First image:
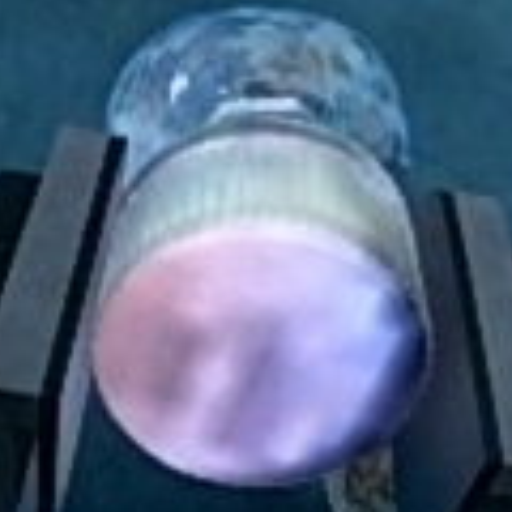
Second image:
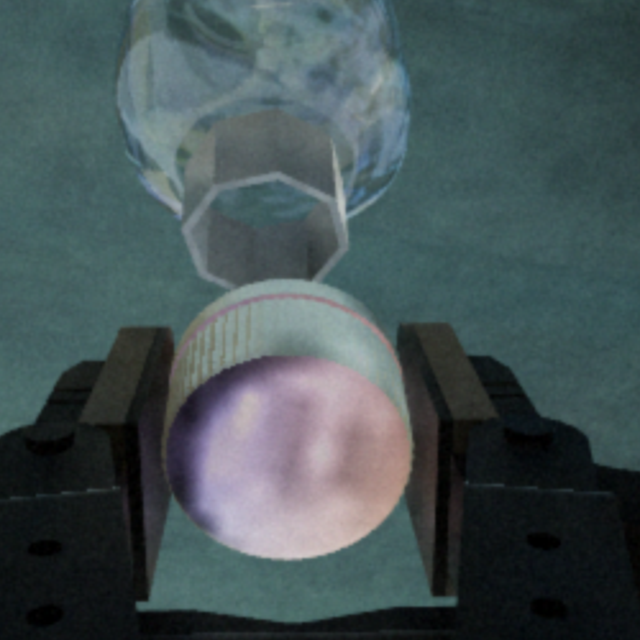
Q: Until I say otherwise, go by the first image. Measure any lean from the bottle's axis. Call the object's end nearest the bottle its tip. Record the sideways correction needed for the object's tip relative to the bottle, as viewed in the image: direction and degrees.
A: Left, 2°
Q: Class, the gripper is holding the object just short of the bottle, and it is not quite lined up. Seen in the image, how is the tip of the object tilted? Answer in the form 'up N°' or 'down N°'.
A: up 18°
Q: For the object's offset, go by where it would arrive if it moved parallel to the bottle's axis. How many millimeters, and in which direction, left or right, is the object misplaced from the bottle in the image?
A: 3 mm, left
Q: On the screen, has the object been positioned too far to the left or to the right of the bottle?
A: It has been positioned too far to the left.
